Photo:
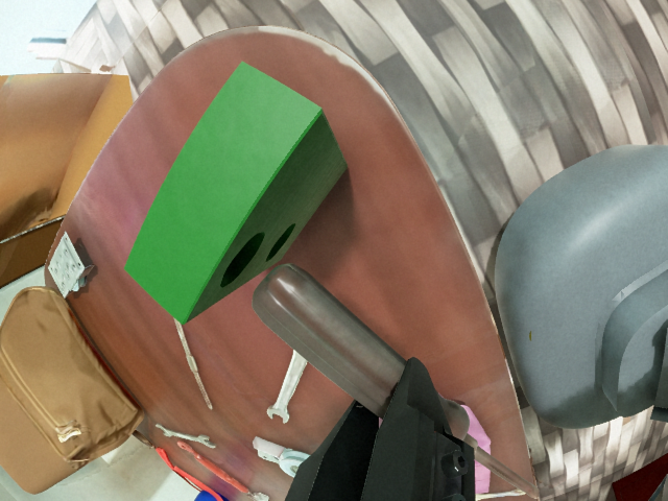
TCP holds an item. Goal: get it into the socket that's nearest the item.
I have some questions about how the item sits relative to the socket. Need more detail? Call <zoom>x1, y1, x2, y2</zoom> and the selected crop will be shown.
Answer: <zoom>130, 160, 470, 500</zoom>
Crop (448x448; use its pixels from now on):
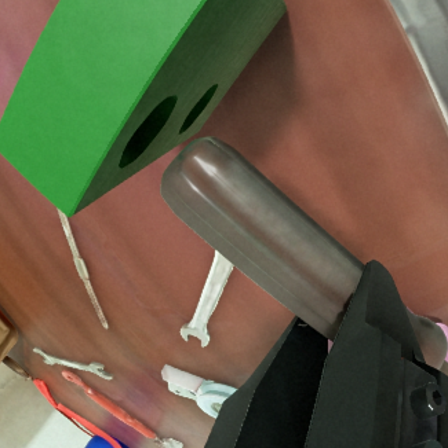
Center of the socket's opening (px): (148, 131)
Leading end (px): (178, 157)
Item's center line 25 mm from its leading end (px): (259, 229)
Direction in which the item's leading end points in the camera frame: [-0.74, -0.67, 0.03]
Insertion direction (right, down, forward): [-0.80, -0.60, -0.01]
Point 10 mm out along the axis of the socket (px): (182, 157)
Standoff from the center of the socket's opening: 9.4 mm
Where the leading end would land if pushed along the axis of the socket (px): (147, 132)
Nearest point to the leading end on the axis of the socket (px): (180, 156)
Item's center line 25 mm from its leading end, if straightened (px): (265, 221)

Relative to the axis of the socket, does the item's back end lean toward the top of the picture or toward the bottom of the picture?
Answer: Down

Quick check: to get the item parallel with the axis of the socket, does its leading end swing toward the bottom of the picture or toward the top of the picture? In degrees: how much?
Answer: 6° down

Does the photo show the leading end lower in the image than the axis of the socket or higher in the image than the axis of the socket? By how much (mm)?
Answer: 0.3 mm lower

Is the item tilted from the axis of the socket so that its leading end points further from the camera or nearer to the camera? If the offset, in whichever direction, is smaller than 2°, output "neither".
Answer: neither
